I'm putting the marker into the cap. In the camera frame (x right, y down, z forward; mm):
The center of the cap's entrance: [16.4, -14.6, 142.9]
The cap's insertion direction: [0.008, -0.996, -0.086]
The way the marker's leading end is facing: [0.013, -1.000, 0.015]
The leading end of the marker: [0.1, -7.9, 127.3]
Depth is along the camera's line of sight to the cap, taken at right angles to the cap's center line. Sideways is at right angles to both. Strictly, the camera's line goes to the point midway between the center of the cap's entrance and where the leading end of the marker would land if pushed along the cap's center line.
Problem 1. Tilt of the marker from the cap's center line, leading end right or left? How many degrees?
0°

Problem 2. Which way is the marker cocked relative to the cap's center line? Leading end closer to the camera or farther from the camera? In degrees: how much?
farther, 6°

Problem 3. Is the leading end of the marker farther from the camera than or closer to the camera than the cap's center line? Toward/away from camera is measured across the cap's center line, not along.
closer

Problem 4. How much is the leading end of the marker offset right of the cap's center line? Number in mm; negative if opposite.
-15.3
